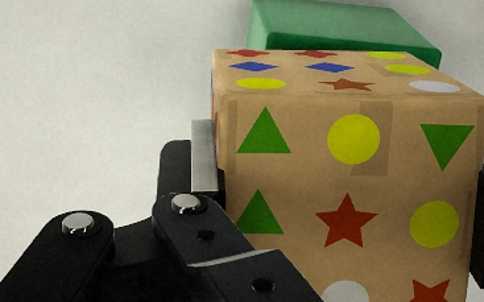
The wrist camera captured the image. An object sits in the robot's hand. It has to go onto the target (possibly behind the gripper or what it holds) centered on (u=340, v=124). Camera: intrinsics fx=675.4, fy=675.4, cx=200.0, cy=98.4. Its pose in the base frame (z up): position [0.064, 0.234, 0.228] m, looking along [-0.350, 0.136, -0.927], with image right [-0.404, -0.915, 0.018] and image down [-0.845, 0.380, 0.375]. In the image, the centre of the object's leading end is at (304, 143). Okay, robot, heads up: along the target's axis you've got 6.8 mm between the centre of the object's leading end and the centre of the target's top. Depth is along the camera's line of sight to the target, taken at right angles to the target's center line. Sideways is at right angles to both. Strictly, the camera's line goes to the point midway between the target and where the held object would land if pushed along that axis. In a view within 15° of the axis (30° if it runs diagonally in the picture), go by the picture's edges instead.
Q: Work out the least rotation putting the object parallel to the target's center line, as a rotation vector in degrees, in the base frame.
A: [-3, -7, 0]
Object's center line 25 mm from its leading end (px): (320, 174)

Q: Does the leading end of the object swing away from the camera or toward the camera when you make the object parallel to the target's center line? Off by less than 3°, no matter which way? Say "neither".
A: Toward

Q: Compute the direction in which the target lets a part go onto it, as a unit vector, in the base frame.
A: [0.00, 0.00, -1.00]
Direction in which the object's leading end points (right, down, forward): [-0.02, -0.24, 0.97]

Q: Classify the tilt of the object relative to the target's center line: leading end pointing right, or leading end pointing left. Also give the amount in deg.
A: Left, 3°

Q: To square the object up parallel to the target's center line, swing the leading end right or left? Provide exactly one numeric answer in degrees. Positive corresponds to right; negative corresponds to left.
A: 3

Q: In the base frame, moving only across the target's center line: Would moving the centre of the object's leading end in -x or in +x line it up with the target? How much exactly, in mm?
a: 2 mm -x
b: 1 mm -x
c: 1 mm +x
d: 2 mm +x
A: a

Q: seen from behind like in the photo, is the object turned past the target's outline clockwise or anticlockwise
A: anticlockwise

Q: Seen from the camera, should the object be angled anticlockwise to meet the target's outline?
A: No

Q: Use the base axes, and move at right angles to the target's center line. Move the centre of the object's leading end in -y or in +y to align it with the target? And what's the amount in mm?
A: -y, 12 mm
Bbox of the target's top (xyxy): [243, 33, 445, 206]

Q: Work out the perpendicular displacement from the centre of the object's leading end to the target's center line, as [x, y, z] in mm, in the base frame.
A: [-2.3, -11.7, 0.0]

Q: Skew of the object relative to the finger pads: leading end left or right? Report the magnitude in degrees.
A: 0°
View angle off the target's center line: 27°
